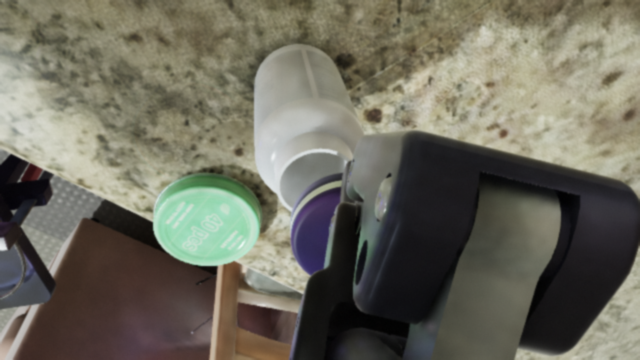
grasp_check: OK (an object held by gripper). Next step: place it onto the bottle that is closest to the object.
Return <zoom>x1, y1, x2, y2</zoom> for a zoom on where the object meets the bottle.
<zoom>250, 110, 440, 300</zoom>
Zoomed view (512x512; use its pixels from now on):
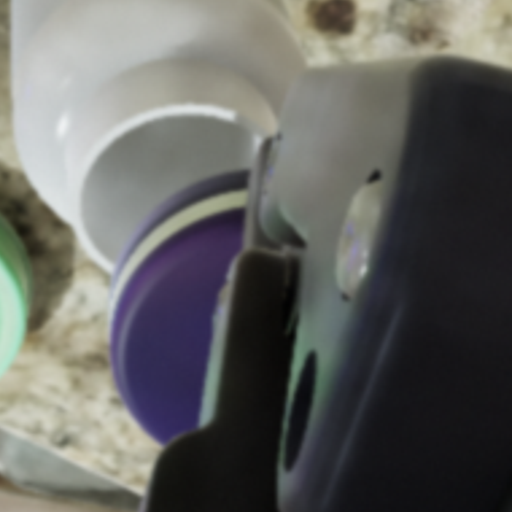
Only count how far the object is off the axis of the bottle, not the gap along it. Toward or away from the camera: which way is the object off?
Away from the camera
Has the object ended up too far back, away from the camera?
Yes
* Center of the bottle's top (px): (182, 202)
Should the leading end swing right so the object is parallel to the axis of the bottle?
No
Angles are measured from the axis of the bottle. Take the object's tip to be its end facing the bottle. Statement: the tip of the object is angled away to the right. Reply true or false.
true
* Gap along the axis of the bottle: 21.8 mm
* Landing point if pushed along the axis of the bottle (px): (231, 206)
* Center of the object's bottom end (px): (254, 297)
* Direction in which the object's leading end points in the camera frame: [-0.06, -0.45, 0.89]
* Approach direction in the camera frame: [-0.12, -0.56, 0.82]
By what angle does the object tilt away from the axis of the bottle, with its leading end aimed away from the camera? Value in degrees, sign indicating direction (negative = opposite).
8
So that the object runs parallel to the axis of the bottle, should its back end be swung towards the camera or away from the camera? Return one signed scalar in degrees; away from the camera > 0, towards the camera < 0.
8
